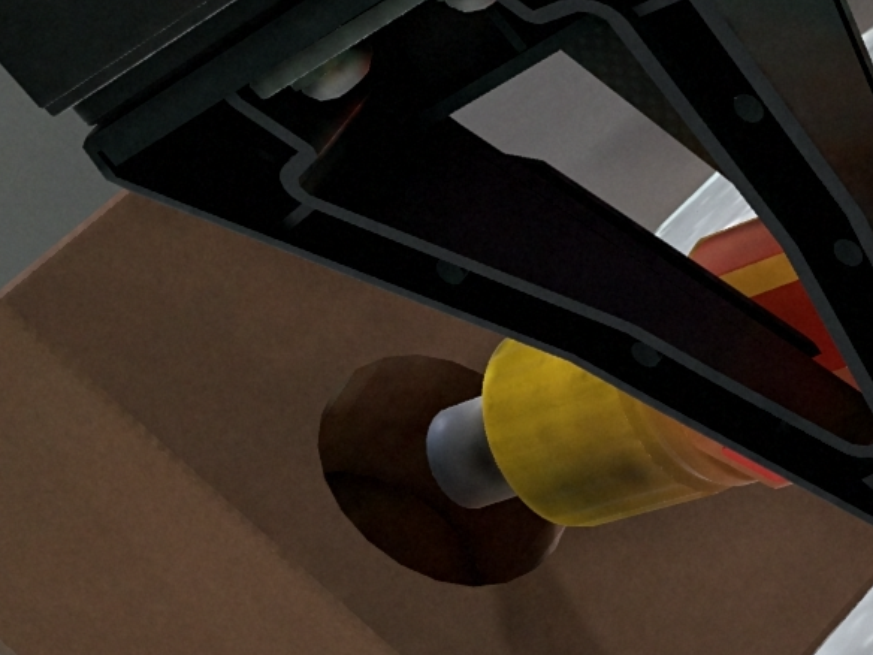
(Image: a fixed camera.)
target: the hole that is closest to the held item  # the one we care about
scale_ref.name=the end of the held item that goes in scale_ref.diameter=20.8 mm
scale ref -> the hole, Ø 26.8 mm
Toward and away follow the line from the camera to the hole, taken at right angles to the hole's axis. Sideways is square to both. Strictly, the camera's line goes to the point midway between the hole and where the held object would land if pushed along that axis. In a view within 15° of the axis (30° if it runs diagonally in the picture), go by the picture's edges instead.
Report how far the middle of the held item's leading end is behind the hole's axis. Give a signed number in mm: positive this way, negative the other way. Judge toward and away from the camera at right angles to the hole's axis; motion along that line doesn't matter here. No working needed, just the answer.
-0.4

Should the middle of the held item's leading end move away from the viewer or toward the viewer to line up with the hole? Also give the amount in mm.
0.4 mm away

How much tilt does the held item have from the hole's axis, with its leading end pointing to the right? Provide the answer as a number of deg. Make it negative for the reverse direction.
-25

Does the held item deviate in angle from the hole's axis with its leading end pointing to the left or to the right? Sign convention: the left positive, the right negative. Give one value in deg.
25

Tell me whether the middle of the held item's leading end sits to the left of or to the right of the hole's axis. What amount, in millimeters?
0.6 mm right

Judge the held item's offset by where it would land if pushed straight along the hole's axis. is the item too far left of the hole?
no

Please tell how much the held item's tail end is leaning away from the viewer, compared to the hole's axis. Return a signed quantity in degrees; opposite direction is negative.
-1

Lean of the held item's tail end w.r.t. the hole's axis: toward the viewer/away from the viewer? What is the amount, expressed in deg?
1 degree toward

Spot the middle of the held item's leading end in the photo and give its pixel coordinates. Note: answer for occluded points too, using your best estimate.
[458, 459]

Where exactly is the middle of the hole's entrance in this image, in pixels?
[444, 468]

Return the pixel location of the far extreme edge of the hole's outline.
[503, 385]

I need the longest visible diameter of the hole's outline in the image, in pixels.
273

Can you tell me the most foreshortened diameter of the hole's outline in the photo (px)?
203

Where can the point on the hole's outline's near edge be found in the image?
[384, 555]

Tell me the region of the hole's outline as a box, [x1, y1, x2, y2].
[317, 354, 569, 586]

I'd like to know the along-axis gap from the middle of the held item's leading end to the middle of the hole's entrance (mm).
2.8

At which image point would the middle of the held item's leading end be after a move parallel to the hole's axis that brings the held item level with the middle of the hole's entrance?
[447, 475]
